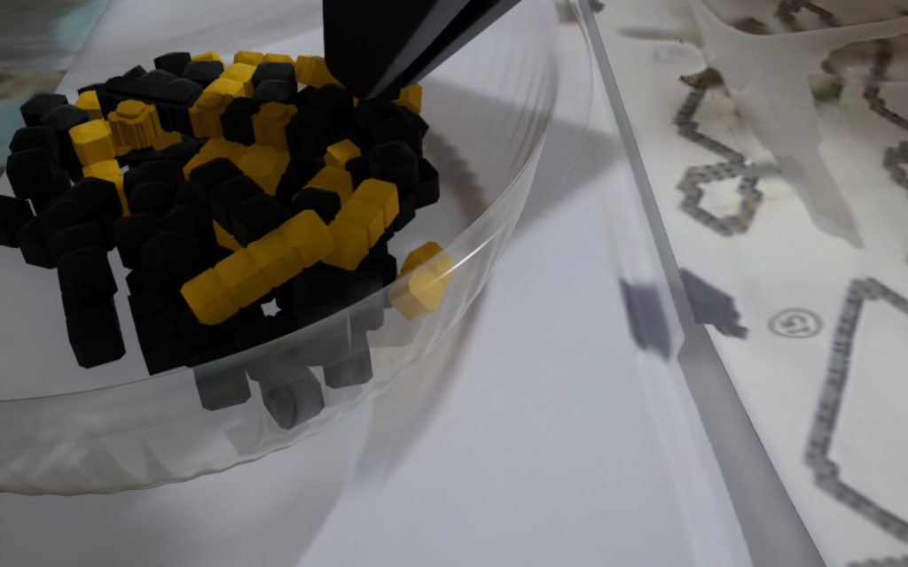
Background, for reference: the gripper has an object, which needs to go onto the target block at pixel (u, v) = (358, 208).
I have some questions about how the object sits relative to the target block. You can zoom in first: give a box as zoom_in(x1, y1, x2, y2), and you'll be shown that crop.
zoom_in(210, 30, 480, 300)
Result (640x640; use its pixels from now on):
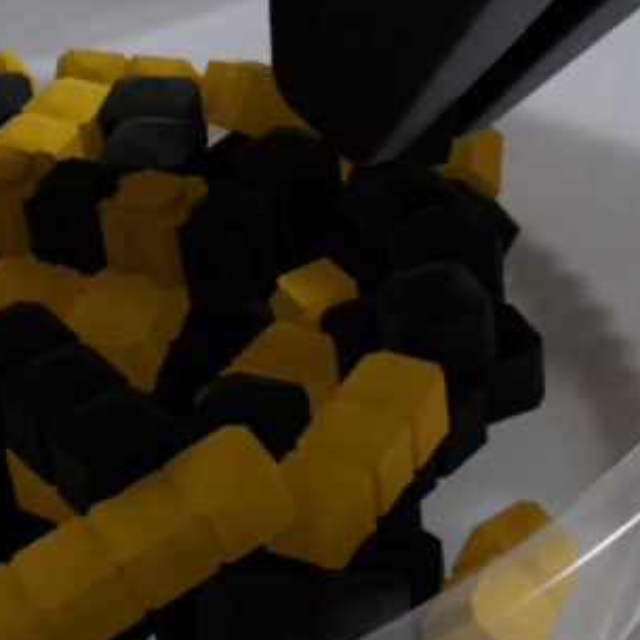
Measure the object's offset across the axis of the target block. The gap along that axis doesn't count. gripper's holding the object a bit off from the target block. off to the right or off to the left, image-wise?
to the right
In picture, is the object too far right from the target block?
Yes
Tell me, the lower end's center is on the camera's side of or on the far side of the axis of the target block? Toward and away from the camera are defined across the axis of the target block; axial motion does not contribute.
Far side
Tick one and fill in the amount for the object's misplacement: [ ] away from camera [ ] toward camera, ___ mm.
Away from camera, 10 mm
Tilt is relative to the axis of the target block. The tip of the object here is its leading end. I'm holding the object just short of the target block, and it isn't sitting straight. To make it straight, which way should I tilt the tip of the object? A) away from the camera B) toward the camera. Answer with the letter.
A
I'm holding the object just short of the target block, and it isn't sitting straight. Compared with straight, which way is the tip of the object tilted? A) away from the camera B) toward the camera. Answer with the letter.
B
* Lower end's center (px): [385, 149]
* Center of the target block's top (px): [351, 422]
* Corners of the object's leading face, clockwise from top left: [309, 139], [392, 123], [461, 160], [378, 177]
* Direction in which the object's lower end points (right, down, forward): [-0.14, 0.85, 0.51]
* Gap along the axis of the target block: 19 mm
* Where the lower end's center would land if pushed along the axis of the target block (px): [405, 344]
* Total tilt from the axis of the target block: 15 degrees
